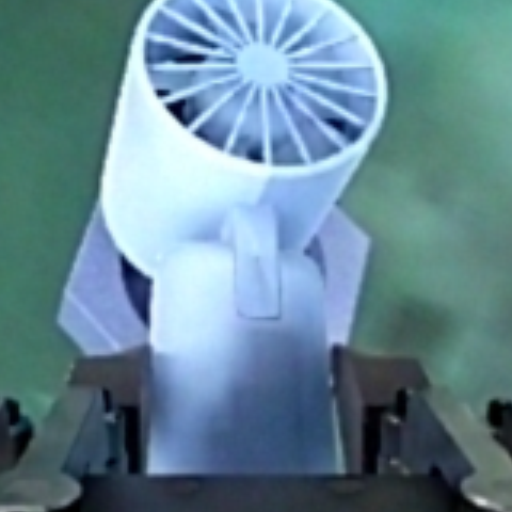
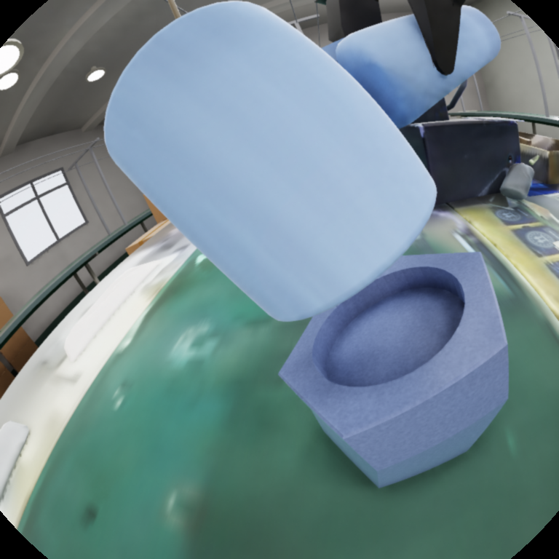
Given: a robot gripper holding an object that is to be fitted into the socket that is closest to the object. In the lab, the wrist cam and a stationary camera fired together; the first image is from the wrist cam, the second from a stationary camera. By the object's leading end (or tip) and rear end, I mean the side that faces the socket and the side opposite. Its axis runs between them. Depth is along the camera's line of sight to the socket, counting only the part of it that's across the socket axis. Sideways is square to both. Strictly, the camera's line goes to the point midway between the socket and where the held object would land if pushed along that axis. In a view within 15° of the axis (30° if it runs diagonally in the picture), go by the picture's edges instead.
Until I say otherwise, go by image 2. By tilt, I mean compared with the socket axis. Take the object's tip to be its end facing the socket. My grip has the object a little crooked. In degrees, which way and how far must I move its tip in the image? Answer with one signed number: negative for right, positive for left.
8.3°

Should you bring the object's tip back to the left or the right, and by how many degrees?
The left, 8.3°

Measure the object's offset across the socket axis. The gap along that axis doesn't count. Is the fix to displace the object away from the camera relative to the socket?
Yes

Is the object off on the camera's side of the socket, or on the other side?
the camera's side

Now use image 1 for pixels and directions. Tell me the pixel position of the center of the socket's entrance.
(224, 263)

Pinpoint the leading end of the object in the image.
(206, 205)

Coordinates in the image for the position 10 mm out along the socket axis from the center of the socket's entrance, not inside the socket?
(232, 250)

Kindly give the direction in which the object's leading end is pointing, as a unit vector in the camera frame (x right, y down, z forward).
[-0.23, 0.56, 0.80]

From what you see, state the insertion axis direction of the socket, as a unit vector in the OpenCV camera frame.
[-0.20, 0.44, 0.88]

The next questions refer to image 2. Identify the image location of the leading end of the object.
(347, 243)

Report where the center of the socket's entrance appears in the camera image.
(383, 316)

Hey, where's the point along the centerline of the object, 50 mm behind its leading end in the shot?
(209, 101)

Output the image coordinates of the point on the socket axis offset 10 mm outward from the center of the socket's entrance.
(371, 293)

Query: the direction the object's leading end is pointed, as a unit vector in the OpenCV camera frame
[0.68, 0.70, 0.21]

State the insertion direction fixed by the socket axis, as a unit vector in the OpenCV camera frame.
[0.57, 0.79, 0.24]

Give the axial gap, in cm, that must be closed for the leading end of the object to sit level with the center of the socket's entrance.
3.16 cm

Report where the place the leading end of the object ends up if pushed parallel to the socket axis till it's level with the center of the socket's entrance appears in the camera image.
(396, 332)

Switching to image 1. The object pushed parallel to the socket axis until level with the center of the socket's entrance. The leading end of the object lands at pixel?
(183, 253)
